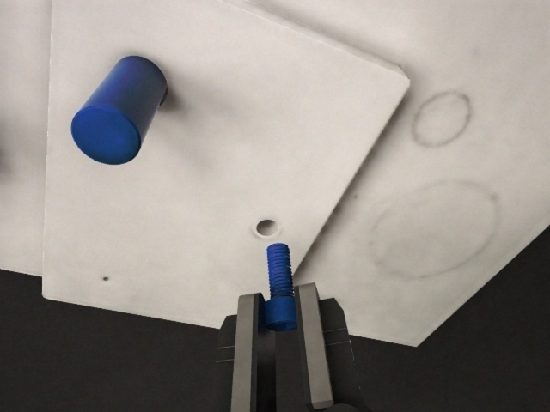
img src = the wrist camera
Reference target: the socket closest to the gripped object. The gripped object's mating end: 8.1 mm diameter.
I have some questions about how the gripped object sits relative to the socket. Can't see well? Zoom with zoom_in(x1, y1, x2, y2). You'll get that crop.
zoom_in(170, 140, 400, 370)
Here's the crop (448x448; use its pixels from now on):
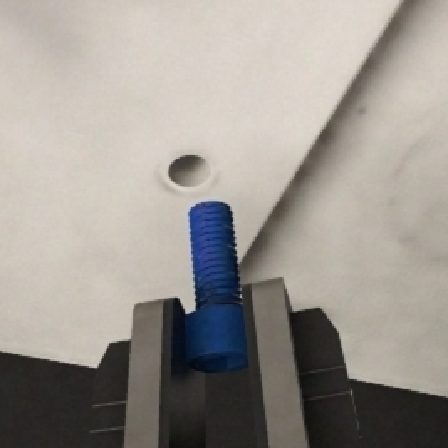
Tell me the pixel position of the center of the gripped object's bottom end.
(210, 211)
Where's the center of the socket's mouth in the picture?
(189, 172)
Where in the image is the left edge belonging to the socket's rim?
(168, 173)
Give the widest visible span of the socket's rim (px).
42
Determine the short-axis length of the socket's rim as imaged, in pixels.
31
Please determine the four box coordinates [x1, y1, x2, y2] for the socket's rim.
[168, 156, 211, 187]
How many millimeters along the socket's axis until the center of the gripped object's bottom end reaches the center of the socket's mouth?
20.2 mm
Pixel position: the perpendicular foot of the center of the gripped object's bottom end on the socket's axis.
(193, 242)
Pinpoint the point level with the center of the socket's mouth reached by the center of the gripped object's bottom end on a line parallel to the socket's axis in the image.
(204, 141)
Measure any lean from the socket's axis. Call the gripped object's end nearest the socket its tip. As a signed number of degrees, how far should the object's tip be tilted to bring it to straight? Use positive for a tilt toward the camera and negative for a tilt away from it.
-19°
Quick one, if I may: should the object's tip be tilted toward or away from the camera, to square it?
Away
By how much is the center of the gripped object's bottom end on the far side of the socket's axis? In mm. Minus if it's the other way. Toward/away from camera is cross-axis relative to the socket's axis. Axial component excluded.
-8.2
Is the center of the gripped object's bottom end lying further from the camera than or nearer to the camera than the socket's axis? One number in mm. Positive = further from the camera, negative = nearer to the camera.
-8.2
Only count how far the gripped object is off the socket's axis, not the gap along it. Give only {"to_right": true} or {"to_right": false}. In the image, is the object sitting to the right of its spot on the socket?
{"to_right": true}
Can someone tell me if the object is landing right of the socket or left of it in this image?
It's landing right of it.
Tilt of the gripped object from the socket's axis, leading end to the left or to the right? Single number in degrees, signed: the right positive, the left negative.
-1
